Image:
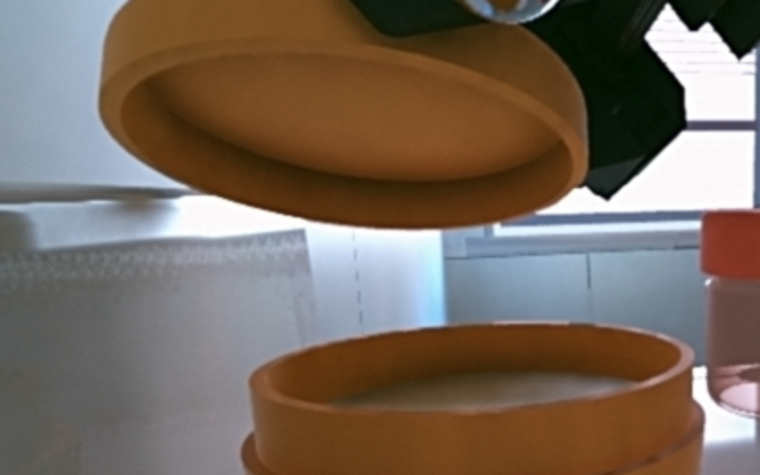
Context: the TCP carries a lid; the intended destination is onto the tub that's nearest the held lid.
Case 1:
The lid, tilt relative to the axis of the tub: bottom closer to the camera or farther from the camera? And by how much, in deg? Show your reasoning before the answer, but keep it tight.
If it were straight, the lid would be seen about 93° from end-on
It's seen about 113° from end-on
Its top leans 113 - 93 = 20° farther from the camera, so its bottom points closer to the camera
Answer: 20 deg closer
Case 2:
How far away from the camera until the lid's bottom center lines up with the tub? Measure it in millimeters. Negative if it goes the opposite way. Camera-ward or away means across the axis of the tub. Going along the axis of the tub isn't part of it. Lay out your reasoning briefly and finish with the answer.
Bottom at (371, 164), tub at (487, 355)
Gap along the axis ≈ 30.7 mm
Pushed straight on, it lands at (385, 342)
Its miss has a component of 19.7 px farther from the camera
Scale that way ≈ 1.11 px/mm
Offset = 19.7 / 1.11 = 17.7 mm
Answer: -17.7
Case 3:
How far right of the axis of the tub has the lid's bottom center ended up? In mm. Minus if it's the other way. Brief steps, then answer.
Bottom at (371, 164), tub at (487, 355)
Gap along the axis ≈ 30.7 mm
Pushed straight on, it lands at (385, 342)
Its miss has a component of 100.2 px left
Scale that way ≈ 6.21 px/mm
Offset = 100.2 / 6.21 = 16.1 mm
Answer: -16.1
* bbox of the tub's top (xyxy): [247, 321, 695, 416]
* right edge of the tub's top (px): (684, 341)
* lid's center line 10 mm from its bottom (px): (372, 109)
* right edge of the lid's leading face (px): (584, 180)
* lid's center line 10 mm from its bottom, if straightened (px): (366, 103)
